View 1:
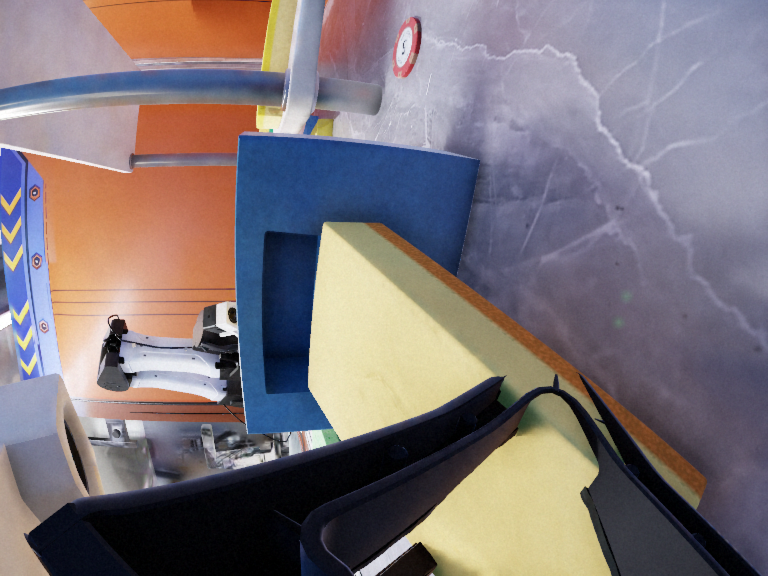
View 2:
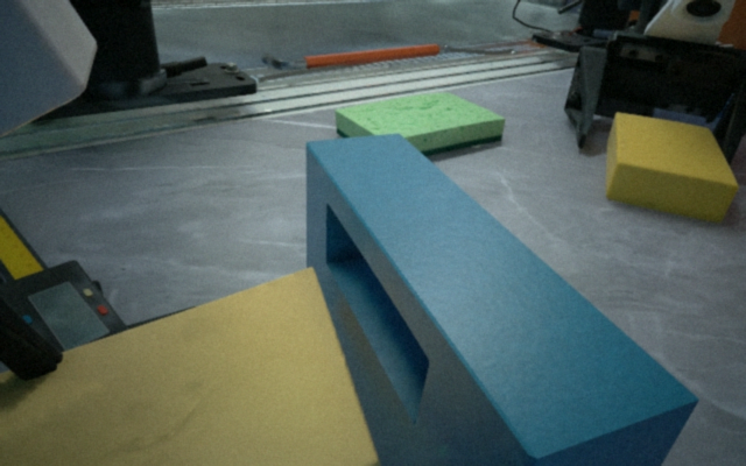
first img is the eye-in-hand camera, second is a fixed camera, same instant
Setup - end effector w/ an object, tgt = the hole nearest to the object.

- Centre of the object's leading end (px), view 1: (339, 310)
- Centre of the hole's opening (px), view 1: (292, 321)
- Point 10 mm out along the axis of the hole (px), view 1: (295, 336)
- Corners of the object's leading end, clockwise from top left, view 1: (319, 221), (382, 218), (355, 374), (306, 387)
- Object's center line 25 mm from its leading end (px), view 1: (374, 352)
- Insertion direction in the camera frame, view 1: [-0.30, -0.42, 0.86]
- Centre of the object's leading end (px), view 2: (349, 368)
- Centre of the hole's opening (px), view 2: (365, 298)
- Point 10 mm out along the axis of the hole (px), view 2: (329, 306)
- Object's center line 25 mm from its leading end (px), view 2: (258, 402)
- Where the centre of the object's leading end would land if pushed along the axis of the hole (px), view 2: (373, 363)
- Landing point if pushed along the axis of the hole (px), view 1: (336, 301)
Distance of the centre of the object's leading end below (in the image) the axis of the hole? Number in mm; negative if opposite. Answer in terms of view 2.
+17.0
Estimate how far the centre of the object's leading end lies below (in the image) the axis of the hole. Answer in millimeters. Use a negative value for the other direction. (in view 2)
+17.0
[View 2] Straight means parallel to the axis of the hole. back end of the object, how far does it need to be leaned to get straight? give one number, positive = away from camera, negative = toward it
-14°
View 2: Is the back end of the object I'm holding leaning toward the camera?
No.
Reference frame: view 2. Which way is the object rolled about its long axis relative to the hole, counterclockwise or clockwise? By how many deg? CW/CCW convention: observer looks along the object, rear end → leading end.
0 degrees
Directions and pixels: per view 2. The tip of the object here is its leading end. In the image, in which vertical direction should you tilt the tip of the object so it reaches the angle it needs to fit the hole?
Down
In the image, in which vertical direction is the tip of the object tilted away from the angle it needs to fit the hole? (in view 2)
Up
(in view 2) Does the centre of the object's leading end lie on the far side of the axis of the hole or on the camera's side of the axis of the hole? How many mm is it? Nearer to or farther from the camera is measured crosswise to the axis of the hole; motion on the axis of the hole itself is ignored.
5.6 mm to the far side
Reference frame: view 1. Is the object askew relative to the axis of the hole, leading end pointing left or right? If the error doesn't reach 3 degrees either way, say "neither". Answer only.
Left
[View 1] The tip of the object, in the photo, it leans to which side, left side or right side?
left
